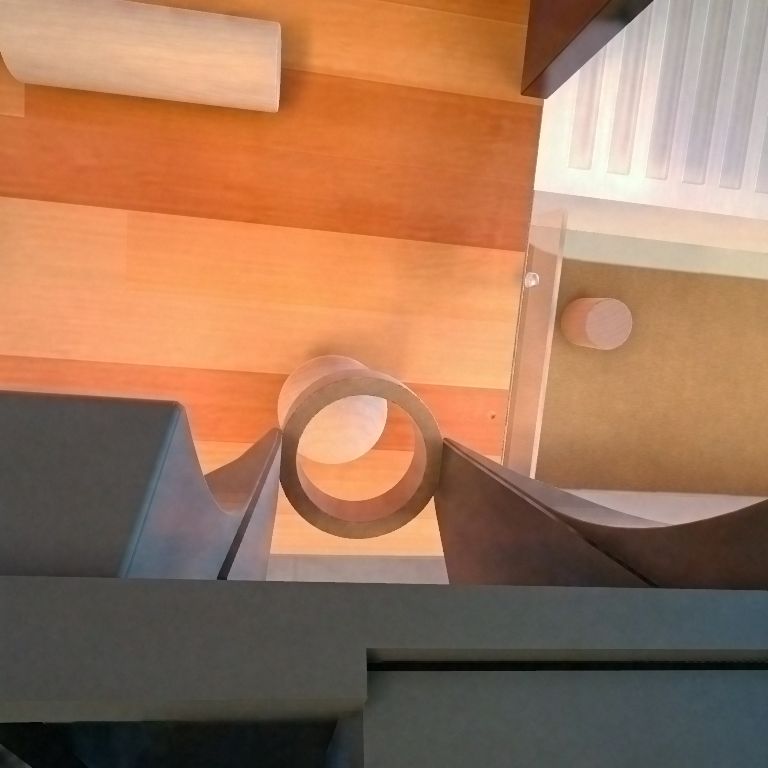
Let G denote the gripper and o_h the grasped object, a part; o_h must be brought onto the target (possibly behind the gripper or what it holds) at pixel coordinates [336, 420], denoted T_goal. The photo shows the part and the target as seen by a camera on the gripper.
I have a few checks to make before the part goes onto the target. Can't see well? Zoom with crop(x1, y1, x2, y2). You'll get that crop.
crop(220, 320, 430, 530)
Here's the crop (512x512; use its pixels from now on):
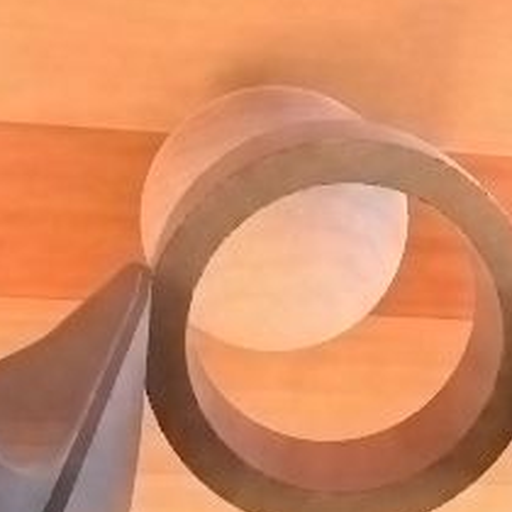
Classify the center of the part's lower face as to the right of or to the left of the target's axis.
Right
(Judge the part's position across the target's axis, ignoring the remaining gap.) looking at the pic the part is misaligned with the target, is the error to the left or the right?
to the right
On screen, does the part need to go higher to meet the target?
No
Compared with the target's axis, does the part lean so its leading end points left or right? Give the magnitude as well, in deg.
Right, 1°
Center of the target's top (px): (282, 244)
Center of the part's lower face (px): (333, 302)
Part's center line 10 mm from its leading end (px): (341, 326)
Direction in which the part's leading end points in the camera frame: [-0.13, -0.15, 0.98]
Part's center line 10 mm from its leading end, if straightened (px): (342, 326)
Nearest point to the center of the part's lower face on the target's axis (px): (307, 326)
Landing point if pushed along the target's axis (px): (303, 226)
